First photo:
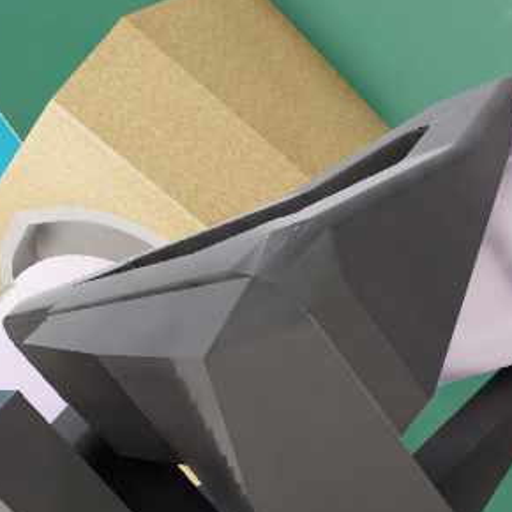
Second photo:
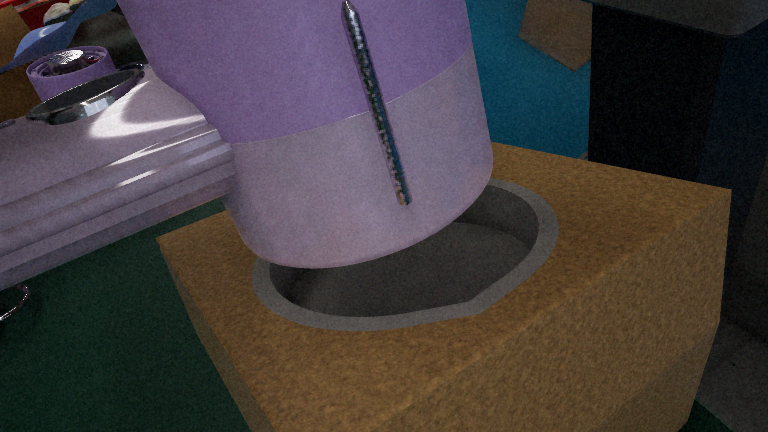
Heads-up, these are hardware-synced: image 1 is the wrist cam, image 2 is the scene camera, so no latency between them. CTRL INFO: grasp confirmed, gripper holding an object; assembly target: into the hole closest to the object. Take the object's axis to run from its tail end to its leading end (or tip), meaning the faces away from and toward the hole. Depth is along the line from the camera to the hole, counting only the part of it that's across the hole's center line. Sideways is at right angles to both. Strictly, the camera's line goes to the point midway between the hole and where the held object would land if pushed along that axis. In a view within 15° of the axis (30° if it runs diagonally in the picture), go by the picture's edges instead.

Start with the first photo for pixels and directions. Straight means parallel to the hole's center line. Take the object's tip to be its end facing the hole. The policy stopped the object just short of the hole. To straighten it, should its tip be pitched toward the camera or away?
Its tip should be pitched toward the camera.
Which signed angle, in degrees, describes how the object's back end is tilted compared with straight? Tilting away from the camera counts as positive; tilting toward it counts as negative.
-8°
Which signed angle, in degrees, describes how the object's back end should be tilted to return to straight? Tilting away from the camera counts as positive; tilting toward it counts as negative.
+8°
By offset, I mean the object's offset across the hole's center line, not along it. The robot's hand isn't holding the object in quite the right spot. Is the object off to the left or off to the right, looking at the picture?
It's off to the right.
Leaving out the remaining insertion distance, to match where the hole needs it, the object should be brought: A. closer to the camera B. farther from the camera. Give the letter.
B
